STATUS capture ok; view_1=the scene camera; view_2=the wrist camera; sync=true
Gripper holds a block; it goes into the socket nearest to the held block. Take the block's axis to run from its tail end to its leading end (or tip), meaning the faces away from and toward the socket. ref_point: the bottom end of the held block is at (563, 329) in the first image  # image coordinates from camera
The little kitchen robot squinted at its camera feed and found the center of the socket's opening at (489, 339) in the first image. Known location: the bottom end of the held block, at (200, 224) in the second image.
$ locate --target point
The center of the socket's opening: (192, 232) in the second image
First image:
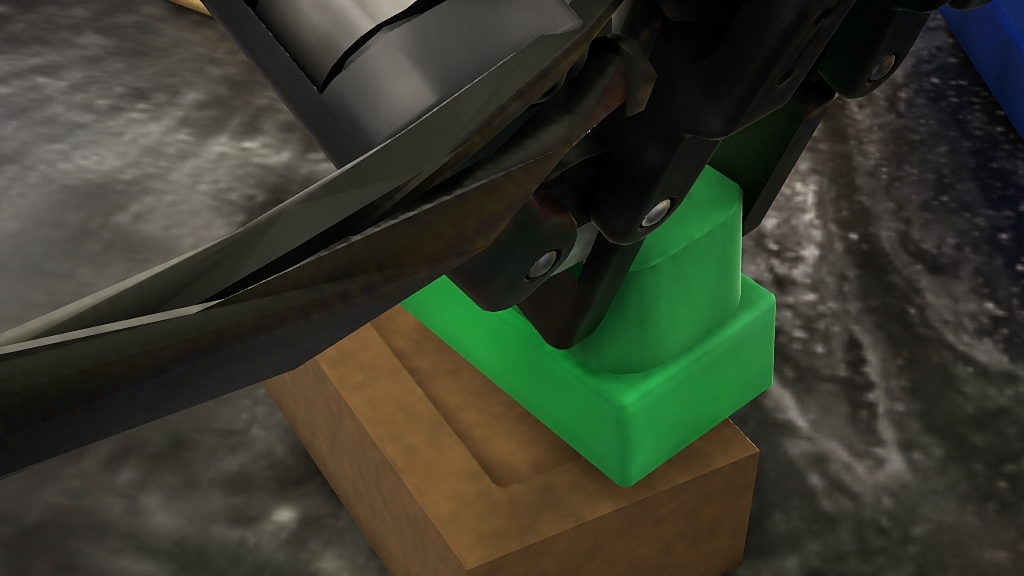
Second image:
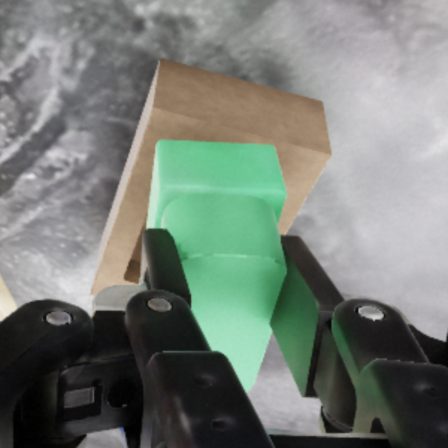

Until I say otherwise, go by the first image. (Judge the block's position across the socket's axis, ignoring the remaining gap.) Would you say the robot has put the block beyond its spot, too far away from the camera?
No

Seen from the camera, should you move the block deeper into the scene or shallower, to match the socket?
Deeper

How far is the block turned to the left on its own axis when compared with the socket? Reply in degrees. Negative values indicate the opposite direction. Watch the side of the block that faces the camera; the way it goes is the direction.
-10

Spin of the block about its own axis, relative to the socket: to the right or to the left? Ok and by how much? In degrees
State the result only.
10 deg right

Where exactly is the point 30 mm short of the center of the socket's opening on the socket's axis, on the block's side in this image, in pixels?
(492, 198)

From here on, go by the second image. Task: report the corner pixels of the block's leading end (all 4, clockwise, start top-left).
(156, 138), (276, 144), (235, 295), (138, 290)

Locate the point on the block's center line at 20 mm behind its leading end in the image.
(206, 278)

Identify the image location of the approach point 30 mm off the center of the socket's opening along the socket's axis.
(187, 304)

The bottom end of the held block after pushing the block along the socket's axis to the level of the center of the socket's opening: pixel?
(202, 189)

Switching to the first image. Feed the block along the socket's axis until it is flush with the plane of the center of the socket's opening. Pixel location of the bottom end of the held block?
(559, 400)
